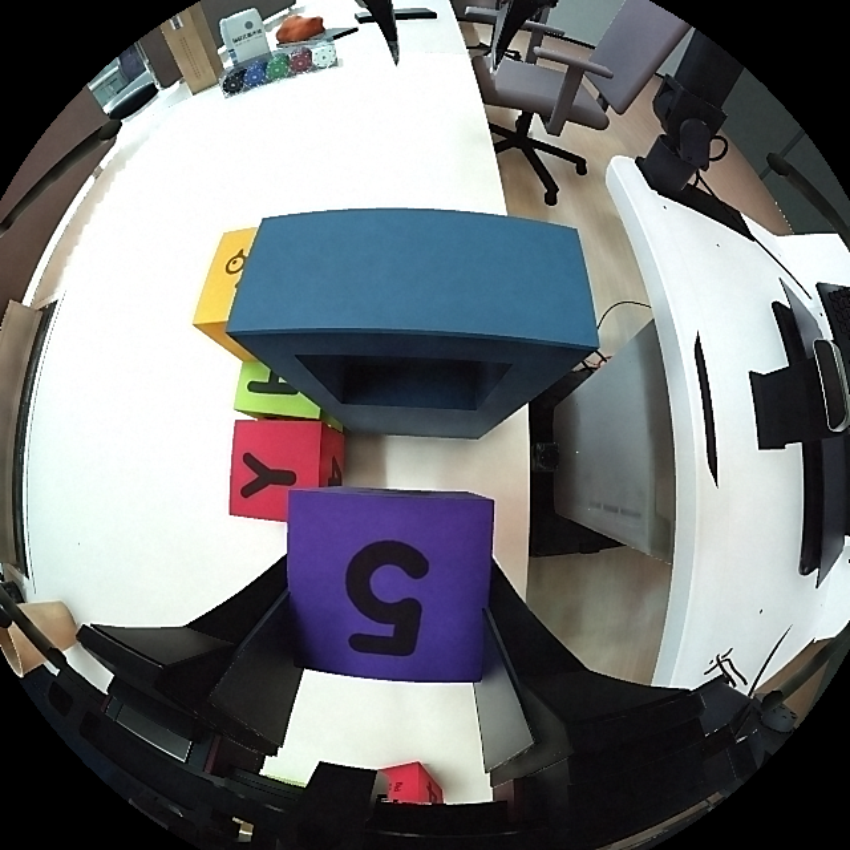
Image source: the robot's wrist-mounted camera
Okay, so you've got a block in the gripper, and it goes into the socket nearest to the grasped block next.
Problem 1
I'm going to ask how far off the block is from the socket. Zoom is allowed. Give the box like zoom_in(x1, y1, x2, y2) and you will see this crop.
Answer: zoom_in(190, 200, 660, 670)
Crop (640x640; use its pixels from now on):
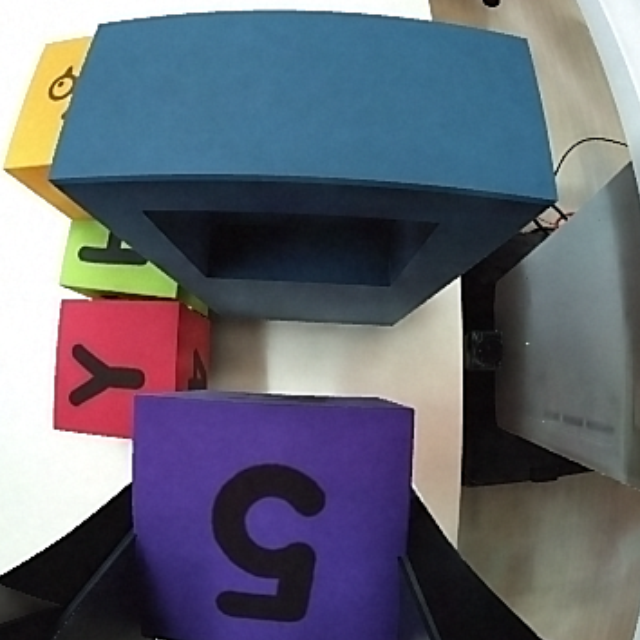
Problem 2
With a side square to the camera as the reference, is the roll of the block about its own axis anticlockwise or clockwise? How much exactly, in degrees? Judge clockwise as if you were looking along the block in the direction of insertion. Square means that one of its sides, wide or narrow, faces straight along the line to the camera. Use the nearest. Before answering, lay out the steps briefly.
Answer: Across its leading end, its midline runs from (175, 391) to (393, 401)
Square to the camera, that would run from (173, 391) to (391, 400)
So it's rolled about 5° anticlockwise
Final answer: anticlockwise, 5°
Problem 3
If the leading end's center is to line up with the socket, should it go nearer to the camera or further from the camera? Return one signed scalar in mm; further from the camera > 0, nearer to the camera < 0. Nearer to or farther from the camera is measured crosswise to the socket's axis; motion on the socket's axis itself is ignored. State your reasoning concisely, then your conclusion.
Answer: Leading end at (282, 398), socket at (293, 256)
Gap along the axis ≈ 30.7 mm
Pushed straight in, it lands at (289, 264)
Its miss has a component of 8.7 px further from the camera
Scale that way ≈ 1.17 px/mm
Offset = 8.7 / 1.17 = 7.4 mm
Final answer: -7.4
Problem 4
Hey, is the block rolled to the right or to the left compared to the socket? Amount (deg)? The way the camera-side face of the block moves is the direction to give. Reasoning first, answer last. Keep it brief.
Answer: Across its leading end, its midline runs from (175, 391) to (393, 401)
Matched to the socket, that would run from (175, 391) to (392, 401)
So it's rolled about 1° to the left
Final answer: left, 1°
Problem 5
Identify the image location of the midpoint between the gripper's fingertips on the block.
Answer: (283, 464)
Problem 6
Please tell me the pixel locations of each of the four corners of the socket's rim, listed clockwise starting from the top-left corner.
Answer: (140, 210), (440, 222), (390, 286), (206, 277)
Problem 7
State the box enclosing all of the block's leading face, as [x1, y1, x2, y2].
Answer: [132, 389, 415, 407]
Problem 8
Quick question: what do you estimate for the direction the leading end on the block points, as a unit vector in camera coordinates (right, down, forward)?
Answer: [0.03, -0.99, 0.16]
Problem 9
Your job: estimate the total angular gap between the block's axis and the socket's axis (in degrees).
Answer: 1°
